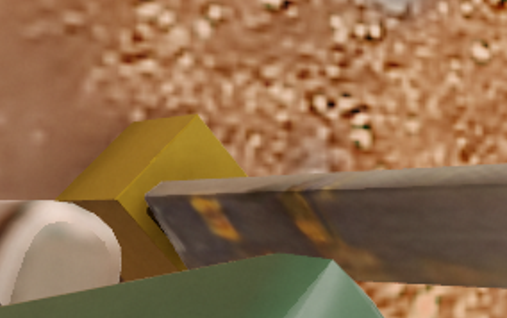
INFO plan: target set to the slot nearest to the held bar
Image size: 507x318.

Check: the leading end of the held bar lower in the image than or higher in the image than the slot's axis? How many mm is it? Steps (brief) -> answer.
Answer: Leading end at (177, 227), slot at (185, 234)
Gap along the axis ≈ 1.8 mm
Pushed straight in, it lands at (173, 227)
Its miss has a component of 7.2 px up in the image
Scale that way ≈ 4.57 px/mm
Offset = 7.2 / 4.57 = 1.6 mm
=> Higher, 1.6 mm

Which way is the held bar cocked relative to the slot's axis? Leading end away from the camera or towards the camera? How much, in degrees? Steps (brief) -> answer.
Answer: Leading end at (177, 227)
50 mm back along its center line: (308, 227)
If it were straight, that would be at (314, 226)
The difference has a component of 5.2 px towards the camera
At about 4.28 px/mm, that's 5.2 / 4.28 = 1.2 mm
Its tail end leans asin(1.2 / 50) = 1° that way, so its leading end points away from the camera
=> Away, 1°

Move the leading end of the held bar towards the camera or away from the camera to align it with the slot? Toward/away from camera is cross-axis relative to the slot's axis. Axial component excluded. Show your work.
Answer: Leading end at (177, 227), slot at (185, 234)
Gap along the axis ≈ 1.8 mm
Pushed straight in, it lands at (173, 227)
Its miss has a component of 12.0 px towards the camera
Scale that way ≈ 4.05 px/mm
Offset = 12.0 / 4.05 = 3.0 mm
=> Away

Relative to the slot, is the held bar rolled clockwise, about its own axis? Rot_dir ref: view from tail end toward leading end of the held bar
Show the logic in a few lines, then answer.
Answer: Across its leading end, its midline runs from (153, 187) to (201, 266)
Matched to the slot, that would run from (147, 193) to (206, 260)
So it's rolled about 10° clockwise
=> Yes

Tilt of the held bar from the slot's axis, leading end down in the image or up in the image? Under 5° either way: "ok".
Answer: ok
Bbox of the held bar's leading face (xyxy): [142, 179, 211, 274]
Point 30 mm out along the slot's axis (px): (262, 234)
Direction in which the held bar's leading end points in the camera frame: [-0.70, 0.11, 0.70]
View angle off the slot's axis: 31°
